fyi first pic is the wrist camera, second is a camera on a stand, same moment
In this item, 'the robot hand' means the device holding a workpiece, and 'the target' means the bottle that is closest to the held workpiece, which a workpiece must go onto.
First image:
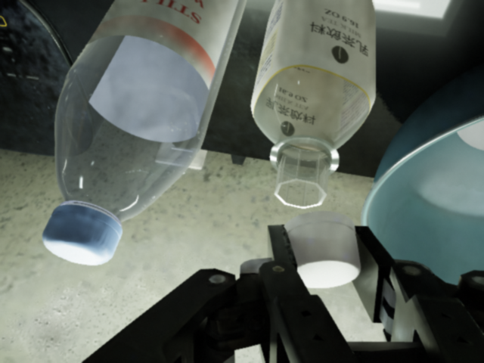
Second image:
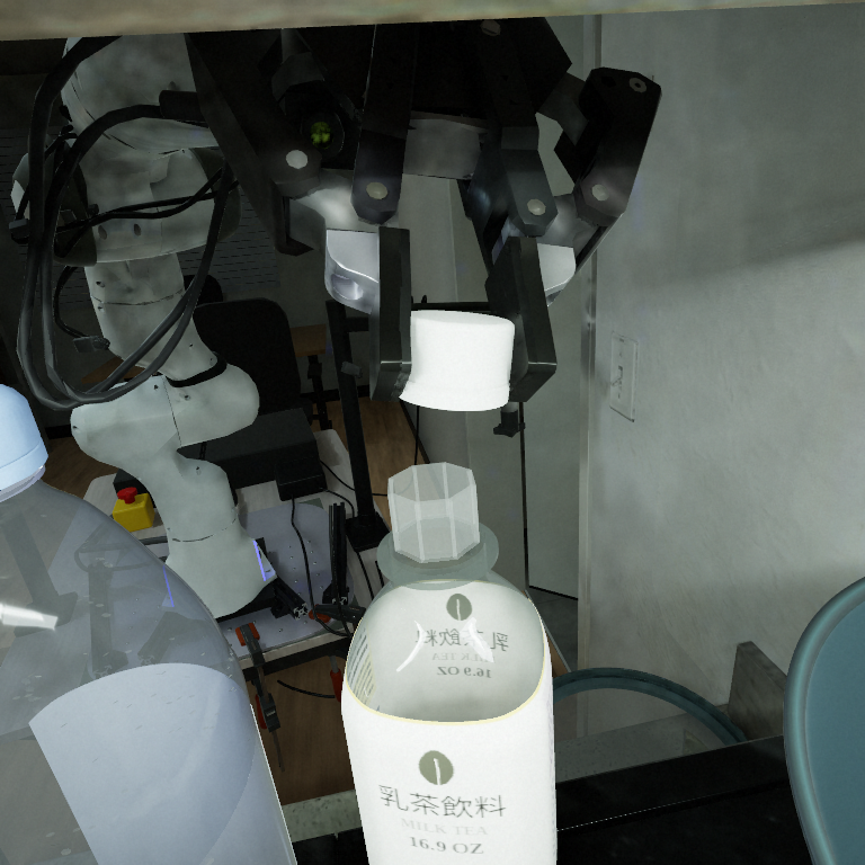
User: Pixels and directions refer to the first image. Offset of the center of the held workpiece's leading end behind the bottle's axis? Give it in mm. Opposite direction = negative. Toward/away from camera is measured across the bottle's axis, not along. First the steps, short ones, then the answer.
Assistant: The first image: leading end at (317, 229), bottle at (300, 194)
The second image: leading end at (451, 395), bottle at (430, 481)
Let g be the gap along the axis, d the offset away from the first image's camera, and s the offset to the right in the first image
s ≈ 9.0 mm
In the first image it looks 13.5 mm out along the axis: 0.83 g + 0.55 d - 0.02 s = 13.5
In the second image it looks 21.5 mm out along the axis: 0.89 g - 0.45 d + 0.11 s = 21.5
Solving: g = 20.2 mm, d = -5.6 mm
Answer: -5.6

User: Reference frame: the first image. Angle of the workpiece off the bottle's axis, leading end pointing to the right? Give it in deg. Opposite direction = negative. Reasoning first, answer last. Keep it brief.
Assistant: Leading end at (317, 229)
10 mm back along its center line: (320, 251)
If it were straight, that would be at (316, 251)
The difference has a component of 4.4 px to the right
At about 2.58 px/mm, that's 4.4 / 2.58 = 1.7 mm
Its rear end leans asin(1.7 / 10) = 10° that way, so its leading end points to the left
Answer: -10

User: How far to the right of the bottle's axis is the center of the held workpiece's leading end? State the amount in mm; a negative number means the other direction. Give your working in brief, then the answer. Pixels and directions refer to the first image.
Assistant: Leading end at (317, 229), bottle at (300, 194)
Gap along the axis ≈ 20.2 mm
Pushed straight on, it lands at (321, 189)
Its miss has a component of 20.5 px to the right
Scale that way ≈ 2.28 px/mm
Offset = 20.5 / 2.28 = 9.0 mm
Answer: 9.0
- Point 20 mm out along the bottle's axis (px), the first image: (295, 233)
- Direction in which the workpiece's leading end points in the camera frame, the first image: [0.01, -0.80, 0.60]
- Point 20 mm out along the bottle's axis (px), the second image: (423, 408)
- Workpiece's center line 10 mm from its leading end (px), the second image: (454, 356)
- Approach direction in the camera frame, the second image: [0.08, 0.92, 0.38]
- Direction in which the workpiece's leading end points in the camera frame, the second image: [-0.07, 0.95, 0.31]
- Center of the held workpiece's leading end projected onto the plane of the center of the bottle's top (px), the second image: (456, 465)

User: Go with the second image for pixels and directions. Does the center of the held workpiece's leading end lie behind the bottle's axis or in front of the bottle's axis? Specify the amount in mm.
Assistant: 8.0 mm behind

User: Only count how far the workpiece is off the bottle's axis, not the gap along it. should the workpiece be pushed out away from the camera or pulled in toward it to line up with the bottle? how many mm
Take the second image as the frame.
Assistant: pulled in toward the camera, 8.0 mm
